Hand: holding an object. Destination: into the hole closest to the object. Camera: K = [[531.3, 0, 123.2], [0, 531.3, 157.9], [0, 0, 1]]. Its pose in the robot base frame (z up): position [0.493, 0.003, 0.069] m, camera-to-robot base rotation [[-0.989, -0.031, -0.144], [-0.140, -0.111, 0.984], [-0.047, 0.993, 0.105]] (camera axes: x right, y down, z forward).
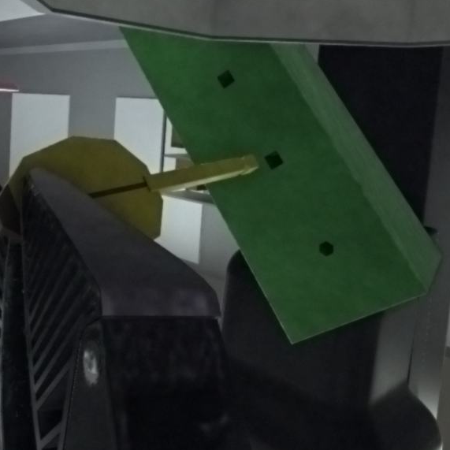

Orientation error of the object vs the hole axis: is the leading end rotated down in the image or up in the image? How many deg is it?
Up, 1°
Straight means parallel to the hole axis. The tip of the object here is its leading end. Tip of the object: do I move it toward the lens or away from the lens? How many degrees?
Away from the lens, 13°
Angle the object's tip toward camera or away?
away
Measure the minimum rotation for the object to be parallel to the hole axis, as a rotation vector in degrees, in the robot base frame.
[3, 3, -12]
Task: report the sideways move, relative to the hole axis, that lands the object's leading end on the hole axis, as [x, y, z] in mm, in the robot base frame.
[-0.1, -0.1, 0.1]
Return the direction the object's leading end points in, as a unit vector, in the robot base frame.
[-0.82, 0.57, -0.08]
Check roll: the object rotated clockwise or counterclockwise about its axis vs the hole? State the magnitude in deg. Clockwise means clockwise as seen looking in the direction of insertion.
0°
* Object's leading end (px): [251, 163]
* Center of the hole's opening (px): [273, 160]
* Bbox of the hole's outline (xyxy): [263, 149, 283, 170]
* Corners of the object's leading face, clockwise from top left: [243, 160], [253, 154], [260, 166], [249, 173]
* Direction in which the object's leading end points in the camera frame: [0.74, -0.12, 0.67]
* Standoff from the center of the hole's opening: 22.3 mm
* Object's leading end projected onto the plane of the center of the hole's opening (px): [273, 159]
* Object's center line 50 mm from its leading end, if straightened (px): [182, 176]
